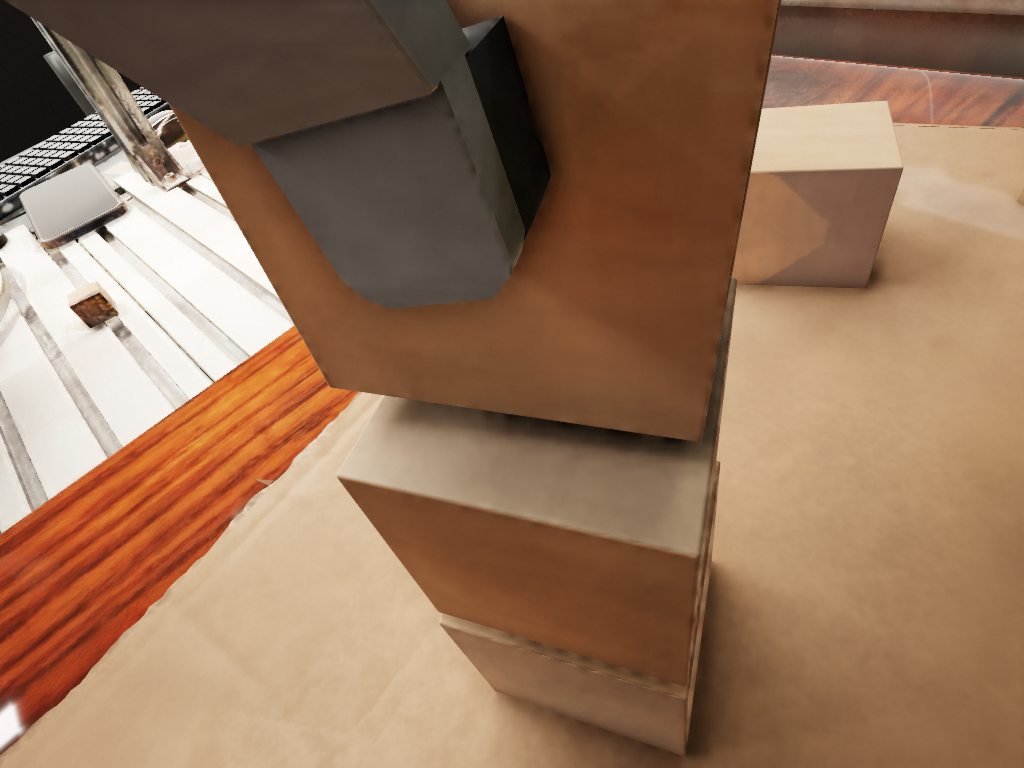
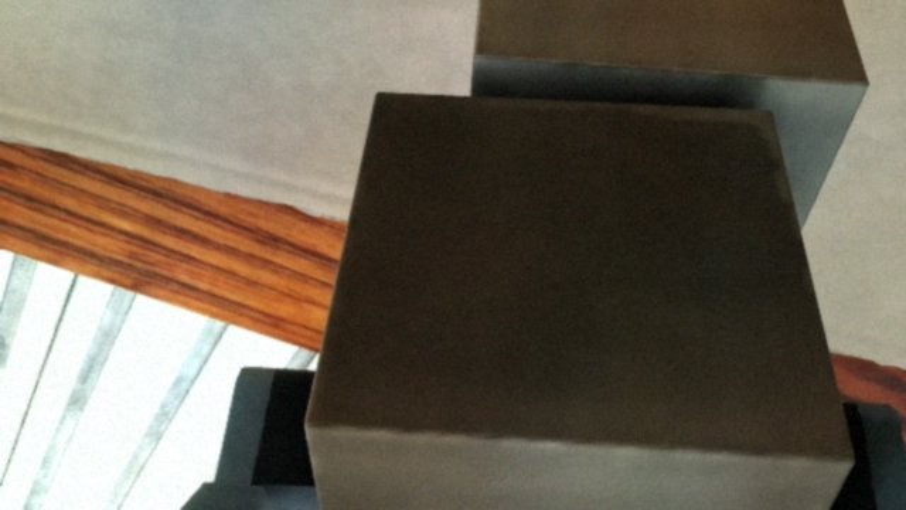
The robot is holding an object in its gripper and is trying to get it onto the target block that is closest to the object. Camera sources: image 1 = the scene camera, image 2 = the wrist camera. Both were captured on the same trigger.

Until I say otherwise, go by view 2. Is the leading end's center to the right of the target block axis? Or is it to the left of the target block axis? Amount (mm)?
13.2 mm left

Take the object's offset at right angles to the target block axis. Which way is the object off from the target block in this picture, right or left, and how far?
Left, 13.2 mm

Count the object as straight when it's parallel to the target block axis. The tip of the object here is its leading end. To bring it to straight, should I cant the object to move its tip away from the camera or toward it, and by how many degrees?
Tip toward the camera, 4°

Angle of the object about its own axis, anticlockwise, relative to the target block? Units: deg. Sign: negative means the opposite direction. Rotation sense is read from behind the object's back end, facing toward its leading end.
+2

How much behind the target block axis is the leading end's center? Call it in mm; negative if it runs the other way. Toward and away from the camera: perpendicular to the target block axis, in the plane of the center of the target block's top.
+1.7

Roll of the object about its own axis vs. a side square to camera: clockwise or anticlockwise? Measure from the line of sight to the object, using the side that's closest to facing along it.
clockwise
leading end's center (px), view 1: (543, 294)
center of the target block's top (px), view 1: (548, 370)
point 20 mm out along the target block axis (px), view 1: (529, 281)
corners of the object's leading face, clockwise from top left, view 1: (447, 203), (724, 214), (701, 444), (328, 388)
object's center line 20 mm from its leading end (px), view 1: (531, 197)
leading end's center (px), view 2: (556, 246)
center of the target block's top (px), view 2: (634, 208)
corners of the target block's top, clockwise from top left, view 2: (468, 53), (873, 83), (762, 326), (453, 302)
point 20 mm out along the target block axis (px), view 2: (640, 301)
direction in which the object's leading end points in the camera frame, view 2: [0.08, -0.71, 0.70]
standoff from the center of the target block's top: 6.6 mm
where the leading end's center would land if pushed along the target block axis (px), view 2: (556, 217)
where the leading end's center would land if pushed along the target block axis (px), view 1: (548, 320)

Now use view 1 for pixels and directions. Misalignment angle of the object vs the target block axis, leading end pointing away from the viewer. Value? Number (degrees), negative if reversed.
+1
